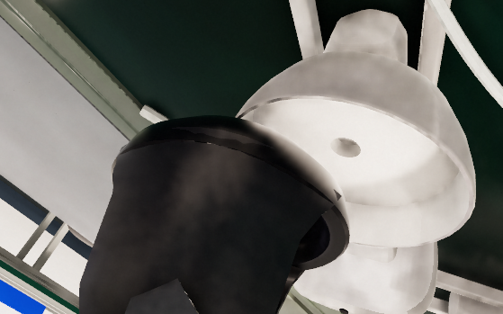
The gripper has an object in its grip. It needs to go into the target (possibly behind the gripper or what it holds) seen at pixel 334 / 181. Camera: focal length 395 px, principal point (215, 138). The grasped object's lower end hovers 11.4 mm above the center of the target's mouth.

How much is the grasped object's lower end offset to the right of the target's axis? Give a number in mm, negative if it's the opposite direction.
-35

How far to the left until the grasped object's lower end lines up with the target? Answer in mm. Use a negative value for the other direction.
-35

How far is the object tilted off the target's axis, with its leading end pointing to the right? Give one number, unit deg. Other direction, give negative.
-6.9

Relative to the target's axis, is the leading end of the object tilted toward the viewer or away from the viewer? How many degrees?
away, 0.9 degrees
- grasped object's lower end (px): (237, 172)
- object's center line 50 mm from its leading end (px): (195, 302)
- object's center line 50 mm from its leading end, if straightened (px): (178, 295)
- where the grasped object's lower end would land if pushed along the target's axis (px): (248, 149)
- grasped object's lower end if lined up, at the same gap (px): (326, 206)
